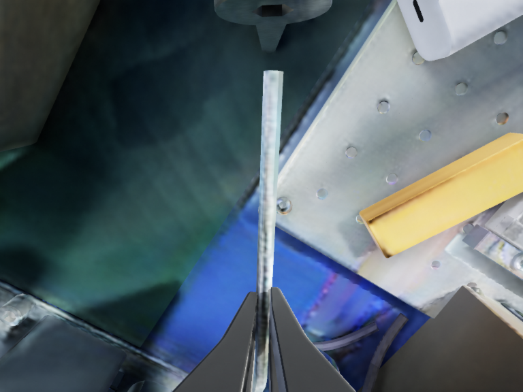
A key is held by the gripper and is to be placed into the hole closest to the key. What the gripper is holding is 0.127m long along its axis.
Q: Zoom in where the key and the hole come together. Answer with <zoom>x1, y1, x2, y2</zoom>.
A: <zoom>190, 0, 430, 240</zoom>
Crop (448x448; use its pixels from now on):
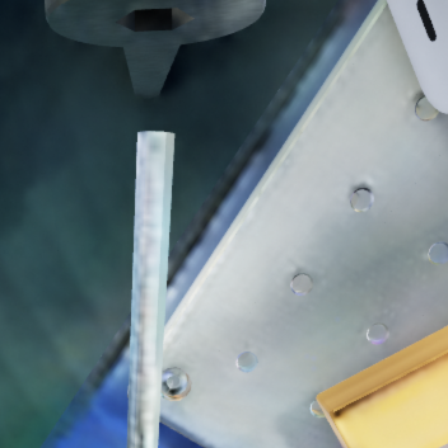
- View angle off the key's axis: 86 degrees
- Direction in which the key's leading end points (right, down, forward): [0.04, -0.95, -0.32]
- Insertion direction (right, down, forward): [-0.04, -0.96, -0.28]
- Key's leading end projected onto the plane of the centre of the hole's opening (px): (153, 21)

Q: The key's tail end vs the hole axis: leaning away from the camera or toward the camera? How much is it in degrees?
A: Away, 2 degrees

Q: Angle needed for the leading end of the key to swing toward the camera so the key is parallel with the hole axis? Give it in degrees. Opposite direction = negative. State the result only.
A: -2
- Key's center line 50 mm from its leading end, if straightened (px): (164, 437)
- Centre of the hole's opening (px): (154, 20)
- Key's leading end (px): (156, 132)

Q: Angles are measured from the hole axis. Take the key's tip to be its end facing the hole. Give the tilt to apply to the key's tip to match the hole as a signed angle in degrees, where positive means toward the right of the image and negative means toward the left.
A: -4°

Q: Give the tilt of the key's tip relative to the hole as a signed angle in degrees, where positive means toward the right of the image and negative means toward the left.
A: +4°

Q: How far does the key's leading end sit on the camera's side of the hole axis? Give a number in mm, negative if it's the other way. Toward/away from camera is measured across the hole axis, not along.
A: 0
